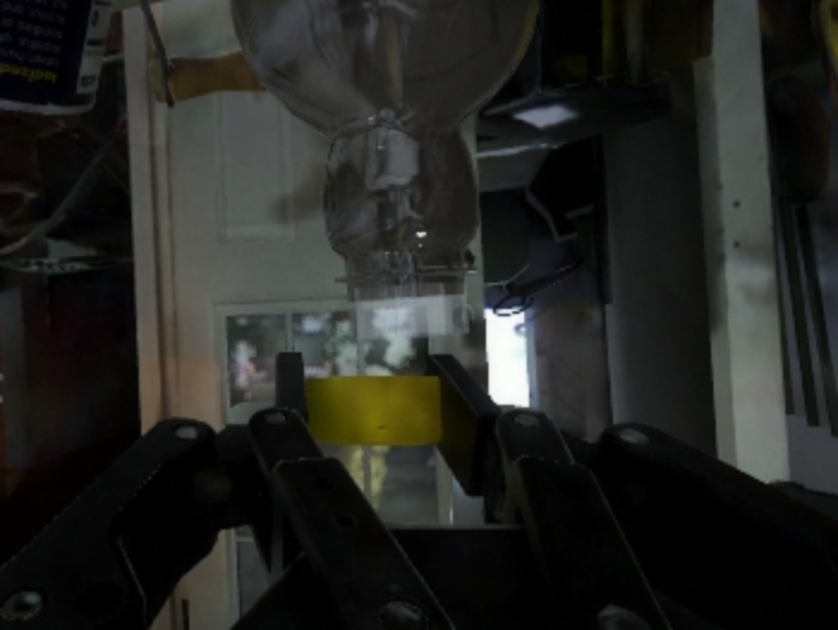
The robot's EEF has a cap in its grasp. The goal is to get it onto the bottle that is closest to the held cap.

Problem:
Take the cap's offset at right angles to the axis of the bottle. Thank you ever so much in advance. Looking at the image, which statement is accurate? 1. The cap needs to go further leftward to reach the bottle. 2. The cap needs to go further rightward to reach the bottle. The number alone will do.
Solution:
2

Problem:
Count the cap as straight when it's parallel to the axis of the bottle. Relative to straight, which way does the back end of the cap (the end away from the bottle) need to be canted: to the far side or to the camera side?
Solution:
Far side

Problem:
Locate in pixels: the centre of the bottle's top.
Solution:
(407, 336)

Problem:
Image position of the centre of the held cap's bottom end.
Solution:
(370, 378)

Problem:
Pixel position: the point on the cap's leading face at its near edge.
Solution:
(368, 375)

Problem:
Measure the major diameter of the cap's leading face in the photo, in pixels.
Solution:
133 px

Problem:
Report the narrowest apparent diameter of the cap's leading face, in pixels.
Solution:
5 px

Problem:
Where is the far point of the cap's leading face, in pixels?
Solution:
(372, 380)

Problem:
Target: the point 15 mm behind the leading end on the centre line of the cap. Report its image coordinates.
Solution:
(372, 436)

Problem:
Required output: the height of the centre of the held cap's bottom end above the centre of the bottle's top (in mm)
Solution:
11 mm

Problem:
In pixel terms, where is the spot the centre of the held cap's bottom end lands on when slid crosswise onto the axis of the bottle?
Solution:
(410, 378)

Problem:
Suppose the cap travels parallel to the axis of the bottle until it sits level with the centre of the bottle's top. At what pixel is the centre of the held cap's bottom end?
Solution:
(368, 337)

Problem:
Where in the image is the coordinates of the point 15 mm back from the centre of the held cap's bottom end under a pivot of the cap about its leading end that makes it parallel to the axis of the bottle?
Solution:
(373, 435)

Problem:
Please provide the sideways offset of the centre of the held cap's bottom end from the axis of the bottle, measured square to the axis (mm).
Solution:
11 mm
